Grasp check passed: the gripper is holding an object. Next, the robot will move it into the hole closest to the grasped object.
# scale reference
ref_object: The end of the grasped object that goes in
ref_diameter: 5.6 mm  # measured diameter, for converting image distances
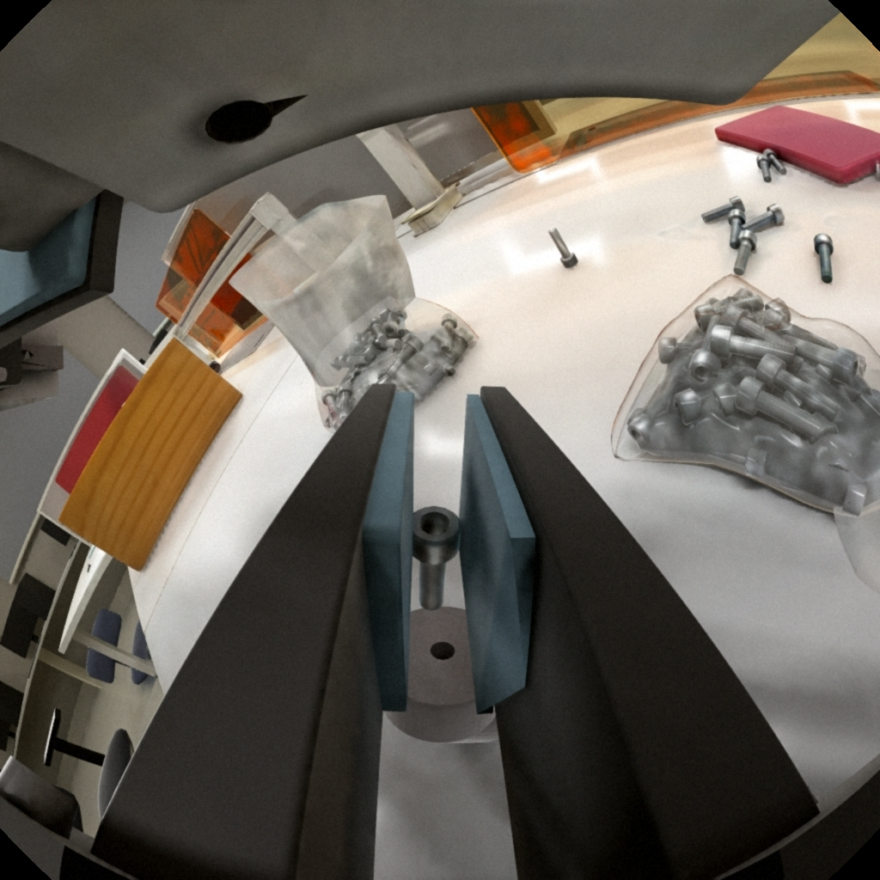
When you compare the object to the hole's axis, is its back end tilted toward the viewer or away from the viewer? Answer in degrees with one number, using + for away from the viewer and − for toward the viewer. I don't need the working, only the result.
-15.0
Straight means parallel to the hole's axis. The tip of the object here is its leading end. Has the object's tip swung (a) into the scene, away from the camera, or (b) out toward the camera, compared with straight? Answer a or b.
a
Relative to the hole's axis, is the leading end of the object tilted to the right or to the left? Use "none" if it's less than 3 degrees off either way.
none
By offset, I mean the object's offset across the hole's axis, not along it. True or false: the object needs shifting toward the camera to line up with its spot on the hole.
False
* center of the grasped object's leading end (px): [430, 601]
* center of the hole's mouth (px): [442, 650]
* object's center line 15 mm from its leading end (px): [432, 561]
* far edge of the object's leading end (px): [431, 591]
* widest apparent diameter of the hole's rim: 25 px
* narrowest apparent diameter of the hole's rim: 18 px
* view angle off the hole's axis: 40.0 degrees
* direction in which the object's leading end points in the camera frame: [-0.04, 0.82, 0.58]
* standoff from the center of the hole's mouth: 20.4 mm
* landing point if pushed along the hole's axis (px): [429, 657]
